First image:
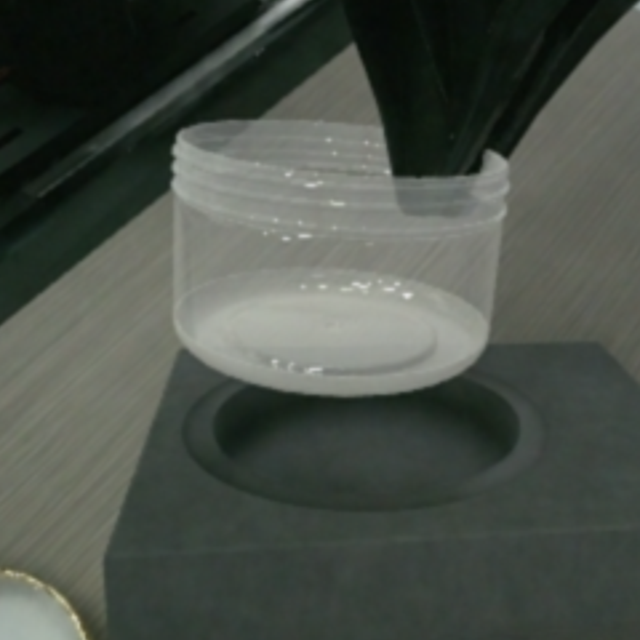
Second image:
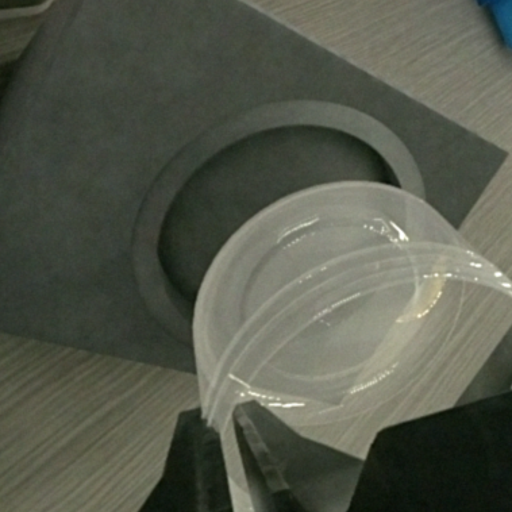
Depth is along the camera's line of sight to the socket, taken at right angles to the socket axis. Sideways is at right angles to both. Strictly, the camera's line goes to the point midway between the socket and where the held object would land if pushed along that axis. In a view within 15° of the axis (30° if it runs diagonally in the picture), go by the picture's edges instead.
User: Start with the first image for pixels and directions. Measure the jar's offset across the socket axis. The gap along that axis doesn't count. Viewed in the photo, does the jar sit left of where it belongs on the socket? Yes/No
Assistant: Yes
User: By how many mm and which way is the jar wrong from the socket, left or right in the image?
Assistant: 9.9 mm left
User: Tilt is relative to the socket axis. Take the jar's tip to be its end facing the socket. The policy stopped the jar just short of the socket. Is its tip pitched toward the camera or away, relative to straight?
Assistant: Its tip is pitched away from the camera.
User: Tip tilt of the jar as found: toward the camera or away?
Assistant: As found, the tip is tilted 2° away from the camera.
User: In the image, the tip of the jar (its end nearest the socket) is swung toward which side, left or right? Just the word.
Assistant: left
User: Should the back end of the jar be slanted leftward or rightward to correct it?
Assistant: It should be slanted leftward.
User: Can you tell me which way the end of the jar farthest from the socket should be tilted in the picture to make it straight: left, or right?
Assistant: Left
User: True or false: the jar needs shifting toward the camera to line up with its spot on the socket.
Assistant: True
